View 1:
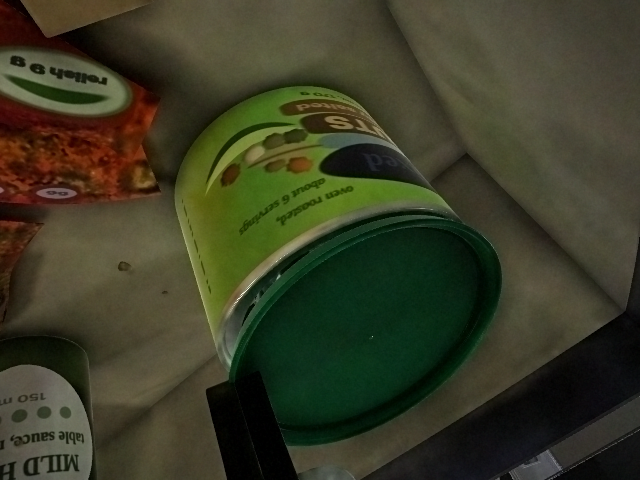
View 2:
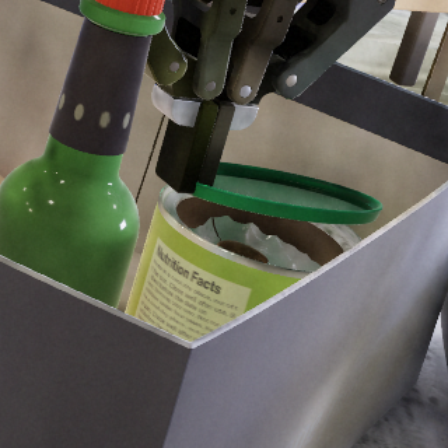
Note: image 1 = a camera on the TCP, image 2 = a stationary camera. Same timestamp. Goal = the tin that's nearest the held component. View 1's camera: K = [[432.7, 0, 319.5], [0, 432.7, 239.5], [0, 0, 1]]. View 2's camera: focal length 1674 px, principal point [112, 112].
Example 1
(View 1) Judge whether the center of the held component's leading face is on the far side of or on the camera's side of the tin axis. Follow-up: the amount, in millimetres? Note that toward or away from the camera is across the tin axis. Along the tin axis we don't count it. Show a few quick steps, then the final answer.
View 1: leading end at [369, 335], tin at [353, 311]
View 2: leading end at [270, 199], tin at [263, 222]
Let g be the gap along the axis, d the offset away from view 1's camera, and s the offset to the right in view 1
s ≈ 0.7 mm
In view 1 it looks 8.5 mm out along the axis: 0.89 g + 0.45 d = 8.5
In view 2 it looks -0.4 mm across the axis (right is positive): 0.82 d + 0.57 s = -0.4
Solving: g = 10.0 mm, d = -1.0 mm
Final answer: Camera's side, 1.0 mm

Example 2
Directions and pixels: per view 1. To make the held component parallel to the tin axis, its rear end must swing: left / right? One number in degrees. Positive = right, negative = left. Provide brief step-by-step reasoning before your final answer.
Leading end at [369, 335]
10 mm back along its center line: [386, 359]
If it were straight, that would be at [385, 363]
The difference has a component of 2.8 px right
At about 3.51 px/mm, that's 2.8 / 3.51 = 0.8 mm
Its rear end leans asin(0.8 / 10) = 5° that way, so its leading end points left
Final answer: -5

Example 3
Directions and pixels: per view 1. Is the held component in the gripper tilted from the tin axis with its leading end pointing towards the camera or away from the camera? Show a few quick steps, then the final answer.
If it were straight, the held component would be seen about 67° from end-on
It's seen about 56° from end-on
Its rear end leans 67 - 56 = 11° towards the camera, so its leading end points away from the camera
Final answer: Away

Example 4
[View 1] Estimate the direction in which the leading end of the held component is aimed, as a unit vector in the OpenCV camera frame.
[-0.39, -0.54, 0.74]

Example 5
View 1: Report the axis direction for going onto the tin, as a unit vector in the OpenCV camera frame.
[-0.39, -0.70, 0.60]

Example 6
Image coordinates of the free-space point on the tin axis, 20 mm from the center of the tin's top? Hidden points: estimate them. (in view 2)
[278, 177]

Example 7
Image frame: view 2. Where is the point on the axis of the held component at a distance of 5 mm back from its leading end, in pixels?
[272, 186]

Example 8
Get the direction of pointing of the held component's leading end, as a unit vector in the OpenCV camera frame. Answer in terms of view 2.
[-0.17, 0.98, 0.12]

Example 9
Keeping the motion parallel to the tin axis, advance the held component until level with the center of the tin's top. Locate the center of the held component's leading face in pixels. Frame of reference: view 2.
[263, 221]

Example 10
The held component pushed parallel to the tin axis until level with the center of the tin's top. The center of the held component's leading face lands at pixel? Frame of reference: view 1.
[354, 308]
